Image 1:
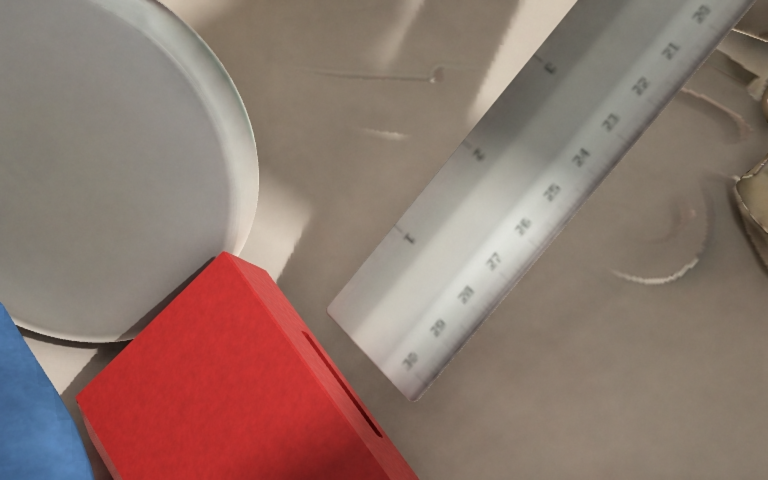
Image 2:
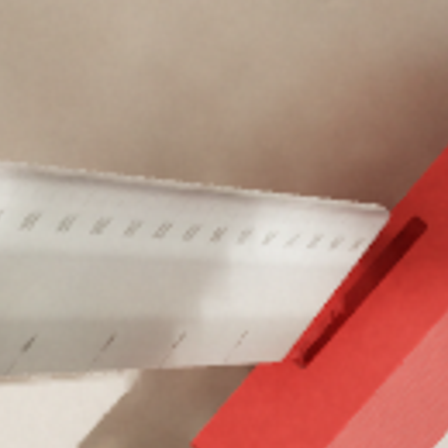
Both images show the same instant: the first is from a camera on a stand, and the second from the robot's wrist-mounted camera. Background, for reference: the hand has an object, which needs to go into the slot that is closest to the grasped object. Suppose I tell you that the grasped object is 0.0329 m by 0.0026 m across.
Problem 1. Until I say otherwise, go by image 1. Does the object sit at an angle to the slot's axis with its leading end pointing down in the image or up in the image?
Down
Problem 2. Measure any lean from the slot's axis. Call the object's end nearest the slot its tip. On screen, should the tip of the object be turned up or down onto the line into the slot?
up
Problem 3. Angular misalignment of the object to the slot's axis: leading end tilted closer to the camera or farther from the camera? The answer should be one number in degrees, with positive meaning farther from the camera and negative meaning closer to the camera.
0.8
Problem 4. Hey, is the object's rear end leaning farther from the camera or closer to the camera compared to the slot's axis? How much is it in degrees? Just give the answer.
Closer, 0.8°
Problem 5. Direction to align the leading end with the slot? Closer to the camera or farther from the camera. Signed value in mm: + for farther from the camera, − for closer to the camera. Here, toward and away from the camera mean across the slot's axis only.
-2.1
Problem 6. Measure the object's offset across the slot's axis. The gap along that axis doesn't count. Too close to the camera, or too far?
Too far.
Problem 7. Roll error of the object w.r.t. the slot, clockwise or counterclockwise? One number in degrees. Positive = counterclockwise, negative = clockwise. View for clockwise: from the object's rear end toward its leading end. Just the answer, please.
2.1
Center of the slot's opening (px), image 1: (341, 382)
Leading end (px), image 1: (367, 356)
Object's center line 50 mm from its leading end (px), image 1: (504, 191)
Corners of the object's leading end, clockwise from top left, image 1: (322, 310), (327, 312), (415, 404), (411, 403)
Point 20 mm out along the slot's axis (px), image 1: (402, 324)
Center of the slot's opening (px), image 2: (358, 293)
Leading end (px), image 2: (331, 284)
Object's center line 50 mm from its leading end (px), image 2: (218, 281)
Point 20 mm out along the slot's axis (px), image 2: (320, 278)
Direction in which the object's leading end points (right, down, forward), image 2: [0.58, 0.11, 0.81]
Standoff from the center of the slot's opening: 8.5 mm
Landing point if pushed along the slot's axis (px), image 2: (347, 290)
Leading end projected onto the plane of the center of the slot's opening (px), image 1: (342, 380)
